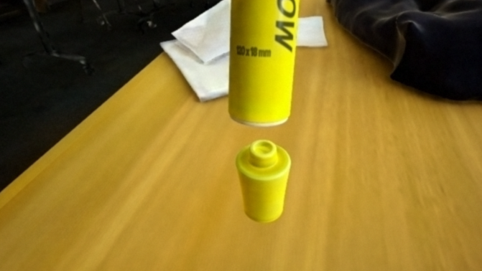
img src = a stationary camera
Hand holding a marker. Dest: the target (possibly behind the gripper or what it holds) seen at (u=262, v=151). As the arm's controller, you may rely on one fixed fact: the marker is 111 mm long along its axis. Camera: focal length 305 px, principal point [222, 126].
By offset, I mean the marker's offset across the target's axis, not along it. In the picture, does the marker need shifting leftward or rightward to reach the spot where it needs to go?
It needs shifting rightward.

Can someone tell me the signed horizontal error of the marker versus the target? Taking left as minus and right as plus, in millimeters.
-1 mm

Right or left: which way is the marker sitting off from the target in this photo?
left

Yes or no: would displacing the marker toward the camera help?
No

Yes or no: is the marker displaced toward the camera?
Yes

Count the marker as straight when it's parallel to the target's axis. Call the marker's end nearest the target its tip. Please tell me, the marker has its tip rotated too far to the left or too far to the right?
Too far to the left.

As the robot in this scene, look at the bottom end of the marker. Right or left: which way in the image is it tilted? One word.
left

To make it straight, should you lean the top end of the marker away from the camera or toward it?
toward

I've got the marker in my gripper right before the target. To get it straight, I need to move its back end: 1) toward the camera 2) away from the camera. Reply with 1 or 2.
1
